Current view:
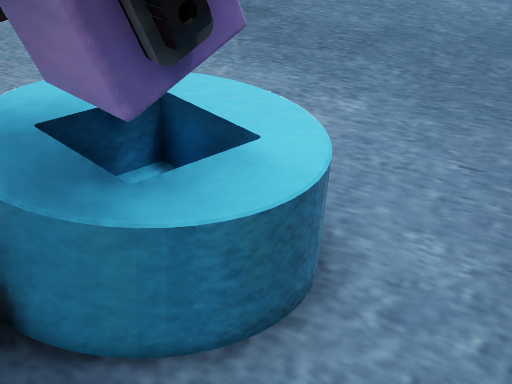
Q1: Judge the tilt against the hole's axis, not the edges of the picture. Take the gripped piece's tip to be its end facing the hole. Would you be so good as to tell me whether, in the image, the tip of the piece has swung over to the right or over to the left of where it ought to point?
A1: It has swung 23° over to the right.

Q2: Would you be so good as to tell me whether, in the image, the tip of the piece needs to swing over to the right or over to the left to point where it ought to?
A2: It needs to swing 23° over to the left.

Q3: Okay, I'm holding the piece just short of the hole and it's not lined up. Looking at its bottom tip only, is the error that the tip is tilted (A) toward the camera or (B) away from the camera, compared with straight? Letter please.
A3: B

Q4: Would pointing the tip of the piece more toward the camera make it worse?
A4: No

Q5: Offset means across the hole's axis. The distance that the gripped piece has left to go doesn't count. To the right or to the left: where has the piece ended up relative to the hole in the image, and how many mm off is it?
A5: To the left, 1.2 mm

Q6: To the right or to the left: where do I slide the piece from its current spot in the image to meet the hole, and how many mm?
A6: To the right, 1.2 mm

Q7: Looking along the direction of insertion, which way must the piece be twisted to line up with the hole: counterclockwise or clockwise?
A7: counterclockwise
